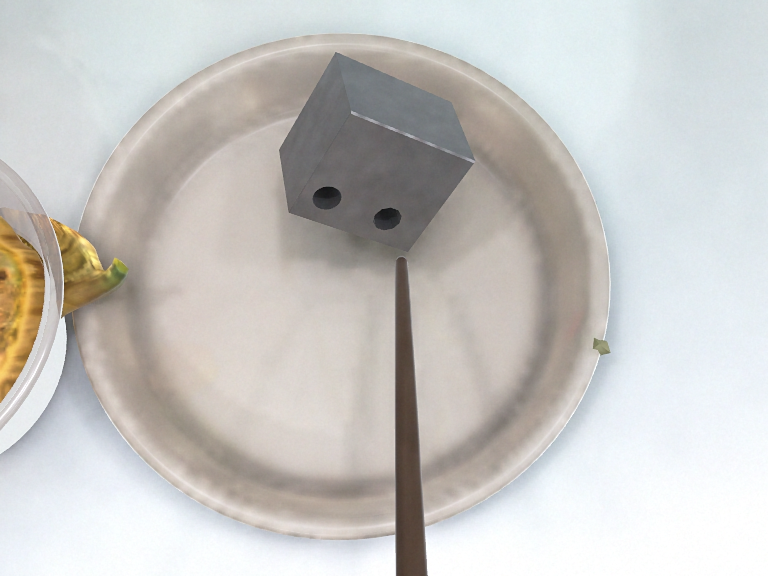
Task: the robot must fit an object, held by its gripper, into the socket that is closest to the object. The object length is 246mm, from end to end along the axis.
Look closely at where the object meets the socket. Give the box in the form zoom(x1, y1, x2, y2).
zoom(280, 150, 480, 350)
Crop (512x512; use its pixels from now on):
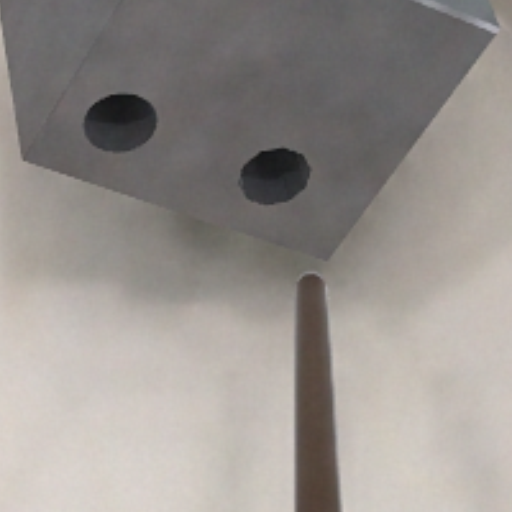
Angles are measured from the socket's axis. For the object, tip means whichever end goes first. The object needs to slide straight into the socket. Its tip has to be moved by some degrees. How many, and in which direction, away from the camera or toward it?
12 degrees, toward the camera.
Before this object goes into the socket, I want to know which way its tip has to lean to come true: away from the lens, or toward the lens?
Toward the lens
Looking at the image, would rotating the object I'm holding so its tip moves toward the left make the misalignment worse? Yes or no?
No
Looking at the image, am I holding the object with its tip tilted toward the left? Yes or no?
No
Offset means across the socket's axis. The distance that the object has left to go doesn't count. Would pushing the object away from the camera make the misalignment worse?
No
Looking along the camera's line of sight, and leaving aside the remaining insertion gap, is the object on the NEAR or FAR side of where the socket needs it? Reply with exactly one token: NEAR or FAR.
NEAR
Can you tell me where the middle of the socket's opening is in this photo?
(274, 176)
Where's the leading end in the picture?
(310, 281)
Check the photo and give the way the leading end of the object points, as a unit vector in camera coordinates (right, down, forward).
[0.00, -0.56, 0.83]
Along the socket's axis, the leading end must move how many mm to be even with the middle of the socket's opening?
22 mm
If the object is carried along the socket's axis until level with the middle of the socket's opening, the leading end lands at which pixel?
(279, 166)
